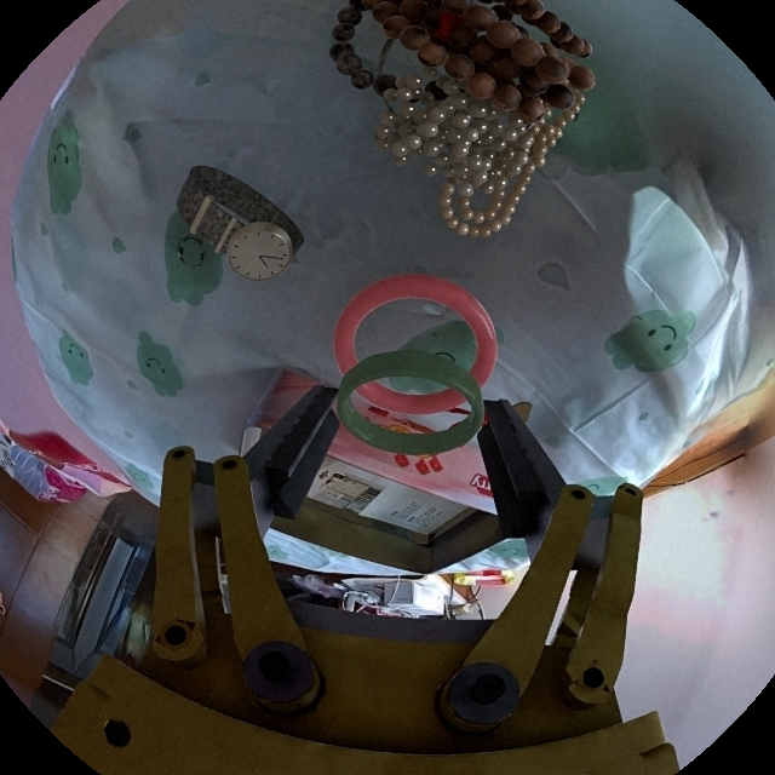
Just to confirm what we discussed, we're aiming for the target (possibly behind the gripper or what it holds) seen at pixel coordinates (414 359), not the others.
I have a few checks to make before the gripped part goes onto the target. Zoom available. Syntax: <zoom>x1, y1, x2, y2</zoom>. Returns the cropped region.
<zoom>270, 200, 550, 480</zoom>
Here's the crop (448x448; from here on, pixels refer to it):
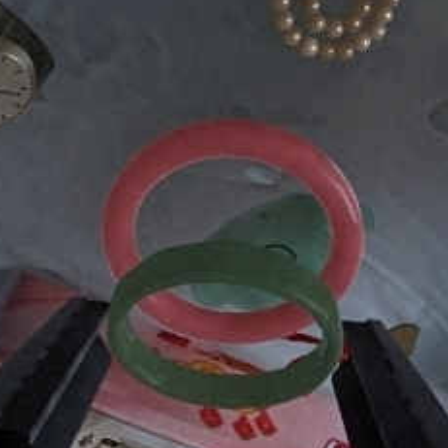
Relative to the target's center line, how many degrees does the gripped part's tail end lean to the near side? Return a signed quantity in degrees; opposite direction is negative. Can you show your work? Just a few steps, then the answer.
If it were straight, the gripped part would be seen about 43° from end-on
It's seen about 53° from end-on
Its tail end leans 53 - 43 = 10° to the far side, so its leading end points to the near side
=> -10
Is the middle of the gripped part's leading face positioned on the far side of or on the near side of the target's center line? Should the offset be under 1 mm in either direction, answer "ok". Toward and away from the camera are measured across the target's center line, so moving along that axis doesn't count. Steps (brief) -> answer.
Leading end at (226, 319), target at (230, 255)
Gap along the axis ≈ 18.4 mm
Pushed straight on, it lands at (229, 281)
Its miss has a component of 26.1 px to the far side
Scale that way ≈ 2.47 px/mm
Offset = 26.1 / 2.47 = 10.6 mm
=> far side
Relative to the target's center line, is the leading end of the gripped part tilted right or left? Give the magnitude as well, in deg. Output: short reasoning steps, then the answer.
Leading end at (226, 319)
10 mm back along its center line: (223, 347)
If it were straight, that would be at (223, 343)
The difference has a component of 0.4 px left
At about 3.46 px/mm, that's 0.4 / 3.46 = 0.1 mm
Its tail end leans asin(0.1 / 10) = 1° that way, so its leading end points right
=> 1 degree right
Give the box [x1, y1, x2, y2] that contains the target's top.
[103, 136, 360, 346]
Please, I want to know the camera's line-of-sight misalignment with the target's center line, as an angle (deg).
36
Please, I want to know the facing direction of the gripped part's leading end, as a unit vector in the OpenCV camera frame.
[0.13, -0.77, 0.63]
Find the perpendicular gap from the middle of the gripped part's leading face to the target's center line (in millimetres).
10.5
